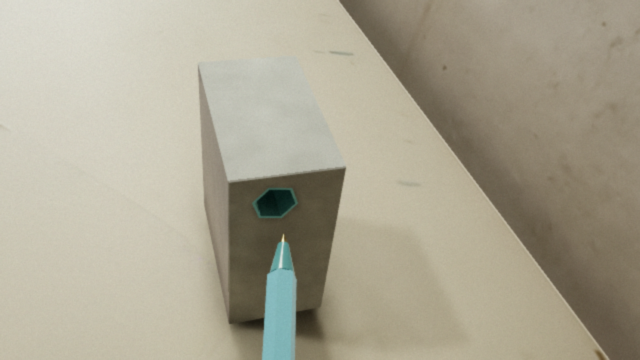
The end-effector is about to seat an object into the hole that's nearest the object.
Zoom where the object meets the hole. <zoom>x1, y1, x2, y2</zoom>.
<zoom>180, 110, 380, 310</zoom>
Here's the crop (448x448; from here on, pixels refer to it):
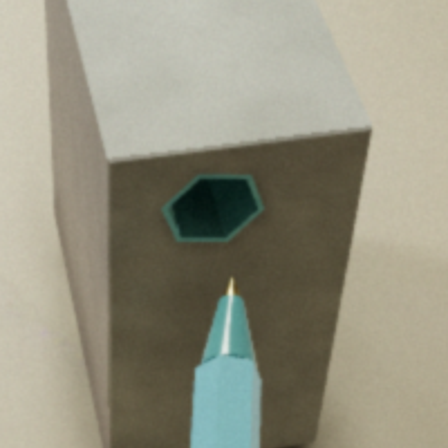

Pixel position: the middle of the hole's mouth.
[213, 208]

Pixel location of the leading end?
[232, 279]

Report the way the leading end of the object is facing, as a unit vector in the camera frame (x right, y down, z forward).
[-0.01, -0.74, 0.68]

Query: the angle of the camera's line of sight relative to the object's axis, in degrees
53

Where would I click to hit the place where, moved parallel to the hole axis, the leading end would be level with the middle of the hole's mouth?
[202, 186]

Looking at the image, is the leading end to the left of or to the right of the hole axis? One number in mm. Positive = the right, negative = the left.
-0.5

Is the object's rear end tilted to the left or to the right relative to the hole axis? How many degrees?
16 degrees left

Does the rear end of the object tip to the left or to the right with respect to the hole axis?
left

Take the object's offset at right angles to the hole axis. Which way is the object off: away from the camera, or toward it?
toward

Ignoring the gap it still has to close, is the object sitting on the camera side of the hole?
Yes

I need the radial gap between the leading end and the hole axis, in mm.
5.0
